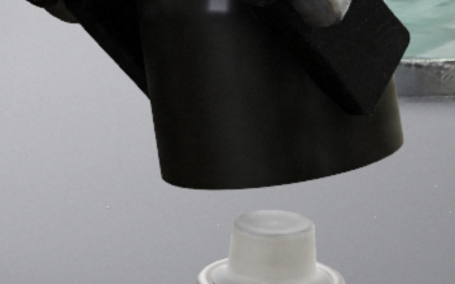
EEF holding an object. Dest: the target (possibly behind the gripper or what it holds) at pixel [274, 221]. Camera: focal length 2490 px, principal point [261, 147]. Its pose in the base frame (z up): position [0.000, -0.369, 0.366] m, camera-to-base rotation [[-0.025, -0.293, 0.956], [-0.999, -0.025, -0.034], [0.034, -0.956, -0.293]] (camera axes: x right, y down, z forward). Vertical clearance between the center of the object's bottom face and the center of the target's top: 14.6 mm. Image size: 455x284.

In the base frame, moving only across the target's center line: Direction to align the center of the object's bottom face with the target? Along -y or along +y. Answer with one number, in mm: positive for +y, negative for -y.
1.3

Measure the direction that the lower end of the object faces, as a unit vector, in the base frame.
[-0.09, -0.18, -0.98]

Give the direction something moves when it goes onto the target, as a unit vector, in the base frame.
[0.00, 0.00, -1.00]

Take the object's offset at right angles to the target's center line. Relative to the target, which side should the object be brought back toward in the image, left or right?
Left

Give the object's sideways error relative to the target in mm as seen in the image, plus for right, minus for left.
+1.3 mm

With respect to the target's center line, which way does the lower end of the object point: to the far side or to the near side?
Near side

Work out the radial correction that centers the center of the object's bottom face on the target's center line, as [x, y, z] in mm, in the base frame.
[1.1, 1.3, 0.0]

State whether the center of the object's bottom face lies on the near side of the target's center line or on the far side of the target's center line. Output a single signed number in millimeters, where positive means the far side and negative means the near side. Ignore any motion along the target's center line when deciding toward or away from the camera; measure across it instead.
-1.0

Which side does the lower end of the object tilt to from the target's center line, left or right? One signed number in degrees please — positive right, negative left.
10.4

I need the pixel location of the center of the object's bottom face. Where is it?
[282, 158]

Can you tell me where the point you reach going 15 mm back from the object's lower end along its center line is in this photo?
[272, 89]

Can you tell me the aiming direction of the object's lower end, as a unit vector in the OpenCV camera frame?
[0.15, 0.97, 0.20]

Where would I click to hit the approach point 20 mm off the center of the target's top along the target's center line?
[277, 132]

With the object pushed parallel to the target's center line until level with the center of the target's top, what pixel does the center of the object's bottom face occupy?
[280, 223]
